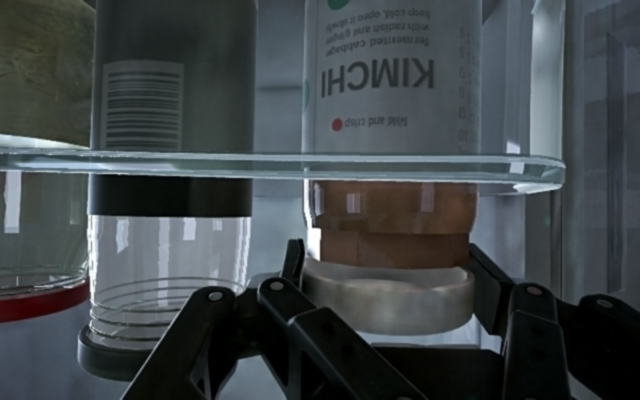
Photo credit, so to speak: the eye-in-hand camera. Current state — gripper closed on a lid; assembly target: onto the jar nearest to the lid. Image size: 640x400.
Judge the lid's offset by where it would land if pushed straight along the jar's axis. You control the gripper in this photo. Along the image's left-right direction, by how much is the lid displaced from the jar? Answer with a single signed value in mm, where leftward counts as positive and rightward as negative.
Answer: +0.9 mm
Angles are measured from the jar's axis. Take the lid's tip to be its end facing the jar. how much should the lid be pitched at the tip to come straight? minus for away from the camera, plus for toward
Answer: -3°
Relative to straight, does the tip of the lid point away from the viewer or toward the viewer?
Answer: toward
